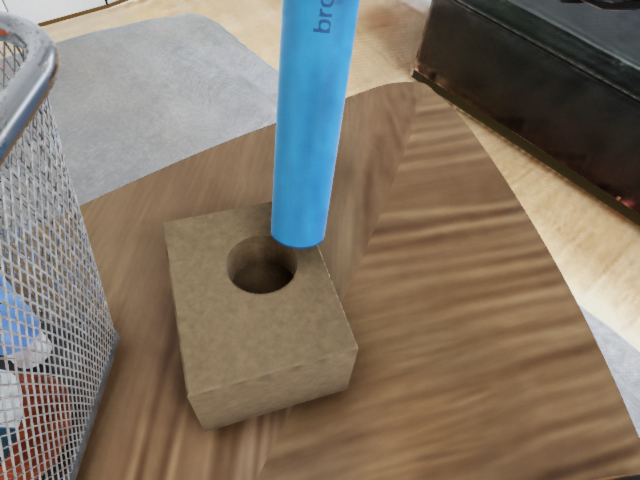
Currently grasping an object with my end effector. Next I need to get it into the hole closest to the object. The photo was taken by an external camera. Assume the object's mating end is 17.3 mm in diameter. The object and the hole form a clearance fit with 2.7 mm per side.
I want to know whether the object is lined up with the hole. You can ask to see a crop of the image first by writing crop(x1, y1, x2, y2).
crop(100, 10, 490, 400)
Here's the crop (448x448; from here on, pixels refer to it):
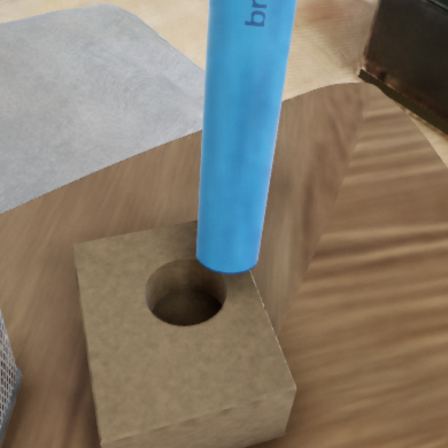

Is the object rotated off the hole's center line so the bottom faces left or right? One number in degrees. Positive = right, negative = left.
-4

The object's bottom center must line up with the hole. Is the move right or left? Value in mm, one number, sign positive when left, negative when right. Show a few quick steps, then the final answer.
Bottom at (227, 256), hole at (185, 290)
Gap along the axis ≈ 7.4 mm
Pushed straight in, it lands at (226, 272)
Its miss has a component of 41.3 px right
Scale that way ≈ 3.54 px/mm
Offset = 41.3 / 3.54 = 11.7 mm
Final answer: 11.7

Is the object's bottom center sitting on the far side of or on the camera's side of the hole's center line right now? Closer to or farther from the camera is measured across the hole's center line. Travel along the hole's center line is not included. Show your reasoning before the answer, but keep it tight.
Bottom at (227, 256), hole at (185, 290)
Gap along the axis ≈ 7.4 mm
Pushed straight in, it lands at (226, 272)
Its miss has a component of 17.8 px away from the camera
Scale that way ≈ 2.85 px/mm
Offset = 17.8 / 2.85 = 6.2 mm
Final answer: far side

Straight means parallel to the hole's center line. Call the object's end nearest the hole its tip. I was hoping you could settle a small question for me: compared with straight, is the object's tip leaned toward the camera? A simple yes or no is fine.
Yes
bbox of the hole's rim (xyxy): [144, 259, 226, 325]
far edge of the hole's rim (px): (186, 258)
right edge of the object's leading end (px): (258, 257)
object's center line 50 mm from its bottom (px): (245, 71)
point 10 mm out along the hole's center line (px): (184, 269)
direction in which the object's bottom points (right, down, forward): [-0.11, 0.82, 0.57]
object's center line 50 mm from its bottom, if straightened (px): (231, 100)
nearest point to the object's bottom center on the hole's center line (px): (184, 275)
